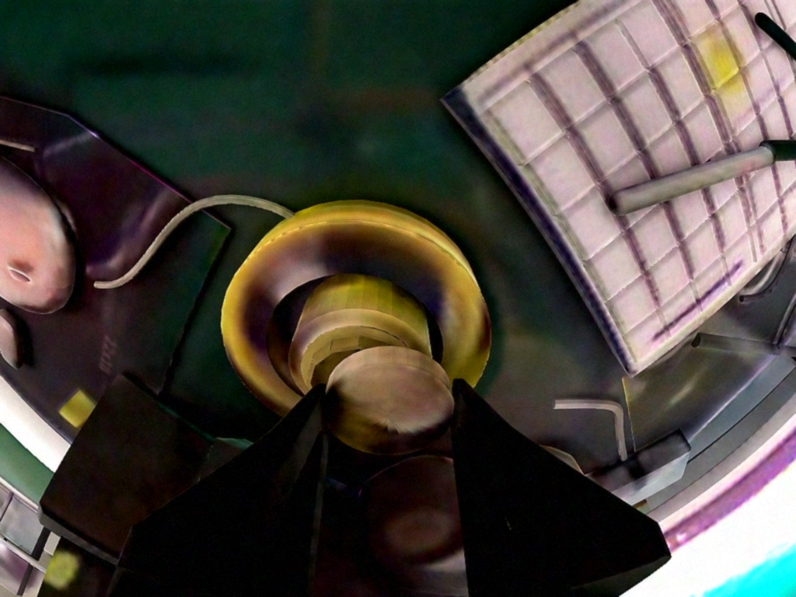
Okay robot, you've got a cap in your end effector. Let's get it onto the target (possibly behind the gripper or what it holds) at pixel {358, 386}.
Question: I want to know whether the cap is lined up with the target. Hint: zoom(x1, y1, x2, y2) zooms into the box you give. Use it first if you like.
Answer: zoom(280, 280, 580, 580)
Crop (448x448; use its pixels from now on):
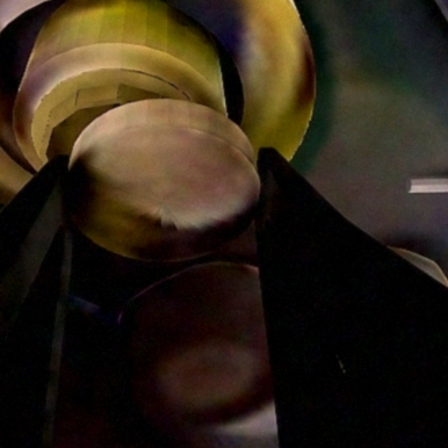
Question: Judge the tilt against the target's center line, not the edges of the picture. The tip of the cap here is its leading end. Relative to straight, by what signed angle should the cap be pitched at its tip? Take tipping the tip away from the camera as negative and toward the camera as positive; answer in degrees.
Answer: +2.9°
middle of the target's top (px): x=117, y=159
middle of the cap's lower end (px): x=162, y=174
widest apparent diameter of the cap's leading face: 186 px
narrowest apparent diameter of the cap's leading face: 135 px
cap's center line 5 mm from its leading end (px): x=162, y=190
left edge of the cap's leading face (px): x=69, y=168
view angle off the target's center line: 45.0°
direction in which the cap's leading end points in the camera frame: [-0.02, -0.47, 0.88]
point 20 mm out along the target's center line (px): x=111, y=230
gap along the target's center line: 3.9 mm
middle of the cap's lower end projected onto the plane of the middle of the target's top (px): x=162, y=161
